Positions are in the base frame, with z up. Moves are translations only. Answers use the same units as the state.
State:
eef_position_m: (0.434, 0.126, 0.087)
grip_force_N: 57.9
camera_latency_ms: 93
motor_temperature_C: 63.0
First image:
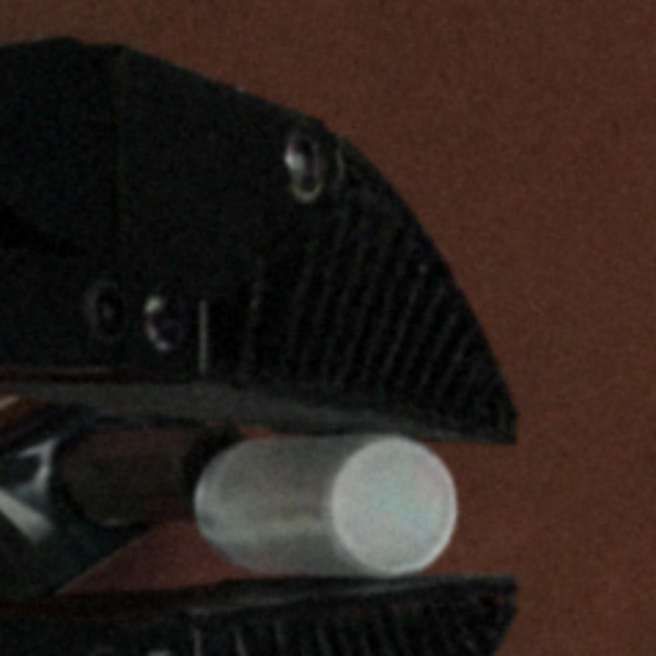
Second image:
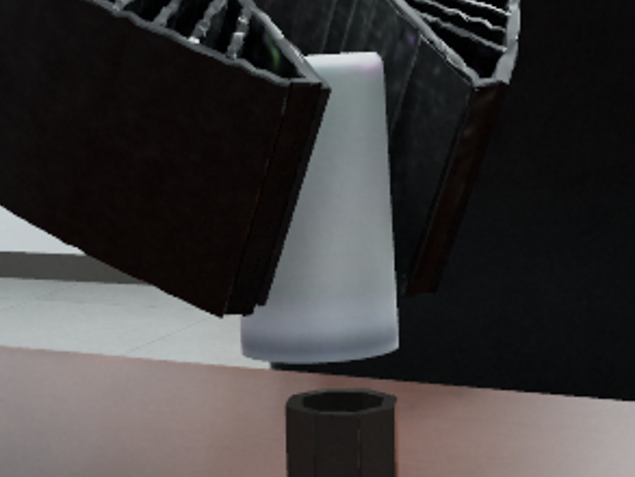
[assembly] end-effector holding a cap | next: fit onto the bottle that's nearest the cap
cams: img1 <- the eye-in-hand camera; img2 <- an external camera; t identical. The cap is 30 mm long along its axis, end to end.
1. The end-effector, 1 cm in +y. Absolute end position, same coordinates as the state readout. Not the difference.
(0.434, 0.136, 0.087)

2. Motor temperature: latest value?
63.0 C

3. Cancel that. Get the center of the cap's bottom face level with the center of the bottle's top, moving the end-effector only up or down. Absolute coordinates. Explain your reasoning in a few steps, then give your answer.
Now at (0.434, 0.126, 0.087)
Move by (0.000, 0.000, -0.007)
x: 0.434 + 0.000 = 0.434
y: 0.126 + 0.000 = 0.126
z: 0.087 - 0.007 = 0.080
=> (0.434, 0.126, 0.080)
